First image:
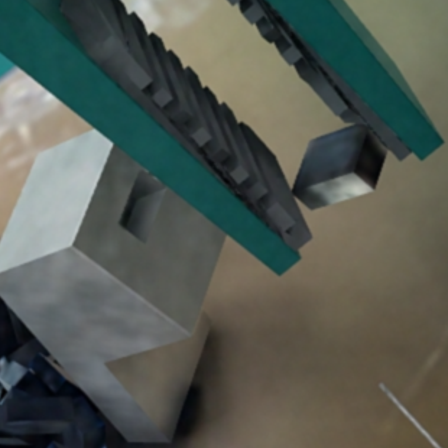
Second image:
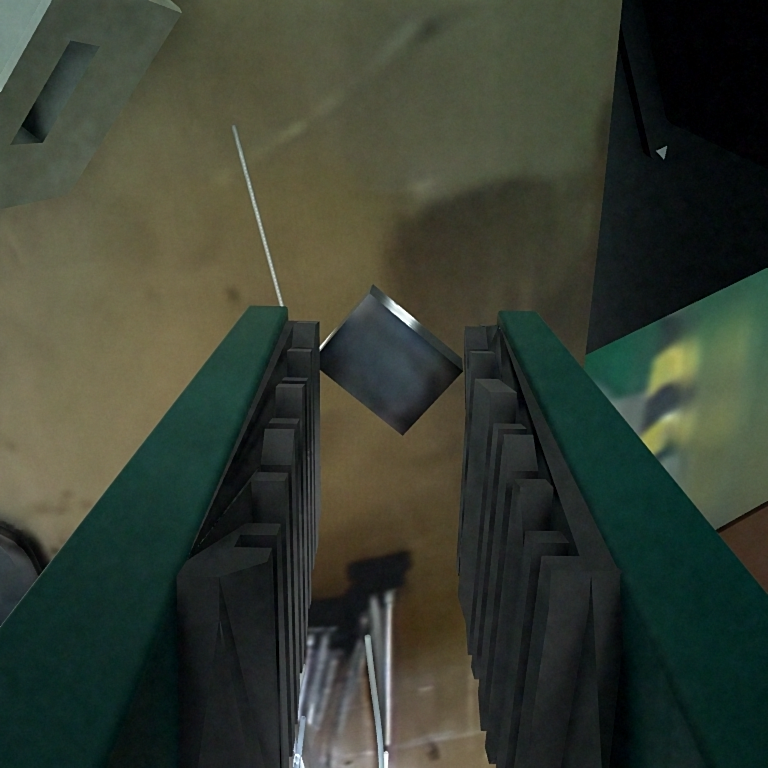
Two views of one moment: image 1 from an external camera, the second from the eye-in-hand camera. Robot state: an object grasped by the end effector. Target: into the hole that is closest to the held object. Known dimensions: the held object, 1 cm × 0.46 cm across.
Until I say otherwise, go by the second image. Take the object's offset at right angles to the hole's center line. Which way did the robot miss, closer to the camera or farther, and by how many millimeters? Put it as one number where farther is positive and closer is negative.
+5.1 mm
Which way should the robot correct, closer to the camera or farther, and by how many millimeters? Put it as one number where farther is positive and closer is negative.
-5.1 mm
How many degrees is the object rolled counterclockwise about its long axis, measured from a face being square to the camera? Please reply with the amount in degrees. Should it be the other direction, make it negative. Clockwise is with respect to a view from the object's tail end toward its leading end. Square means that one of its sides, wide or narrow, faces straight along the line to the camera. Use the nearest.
15.9
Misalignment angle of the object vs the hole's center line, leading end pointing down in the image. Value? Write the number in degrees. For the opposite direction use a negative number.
-0.6
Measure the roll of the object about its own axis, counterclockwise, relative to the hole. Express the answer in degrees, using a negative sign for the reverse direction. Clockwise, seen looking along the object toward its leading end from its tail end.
-0.8
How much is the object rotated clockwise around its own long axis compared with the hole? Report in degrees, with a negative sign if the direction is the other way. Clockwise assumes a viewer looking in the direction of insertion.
0.8
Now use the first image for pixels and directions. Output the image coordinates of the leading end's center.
(310, 175)
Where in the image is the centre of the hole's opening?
(142, 205)
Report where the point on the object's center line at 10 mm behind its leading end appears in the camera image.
(358, 159)
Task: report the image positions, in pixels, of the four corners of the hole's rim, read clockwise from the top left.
(140, 167), (166, 188), (145, 244), (118, 223)
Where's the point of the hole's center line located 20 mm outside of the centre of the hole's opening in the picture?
(224, 174)
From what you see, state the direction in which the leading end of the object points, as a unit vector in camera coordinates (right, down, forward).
[-0.66, 0.23, 0.72]
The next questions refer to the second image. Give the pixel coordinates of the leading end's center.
(342, 322)
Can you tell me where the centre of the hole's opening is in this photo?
(55, 94)
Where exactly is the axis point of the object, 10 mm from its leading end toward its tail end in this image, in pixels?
(412, 380)
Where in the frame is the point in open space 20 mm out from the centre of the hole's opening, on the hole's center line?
(225, 230)
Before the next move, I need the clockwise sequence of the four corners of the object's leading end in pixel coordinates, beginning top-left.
(372, 284), (369, 293), (310, 362), (317, 350)
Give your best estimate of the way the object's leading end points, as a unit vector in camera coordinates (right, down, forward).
[-0.77, -0.62, -0.17]
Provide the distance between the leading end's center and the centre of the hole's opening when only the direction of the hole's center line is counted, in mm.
35.0 mm
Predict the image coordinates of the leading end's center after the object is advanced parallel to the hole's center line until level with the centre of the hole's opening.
(72, 107)
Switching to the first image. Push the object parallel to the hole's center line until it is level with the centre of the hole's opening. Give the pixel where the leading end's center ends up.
(161, 229)
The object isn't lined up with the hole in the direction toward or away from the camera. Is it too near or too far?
Too far
